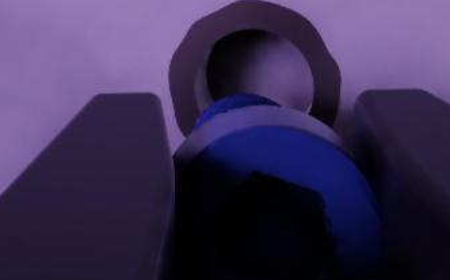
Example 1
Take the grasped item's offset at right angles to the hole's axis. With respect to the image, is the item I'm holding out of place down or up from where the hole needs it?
down

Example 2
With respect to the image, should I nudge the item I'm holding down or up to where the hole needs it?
up

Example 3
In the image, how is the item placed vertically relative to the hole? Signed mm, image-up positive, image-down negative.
-3.9 mm

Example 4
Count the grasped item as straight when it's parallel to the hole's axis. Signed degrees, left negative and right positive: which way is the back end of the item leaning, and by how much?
+7°

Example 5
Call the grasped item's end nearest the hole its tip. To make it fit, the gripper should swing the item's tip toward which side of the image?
Right

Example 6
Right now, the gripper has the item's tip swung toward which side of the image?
Left
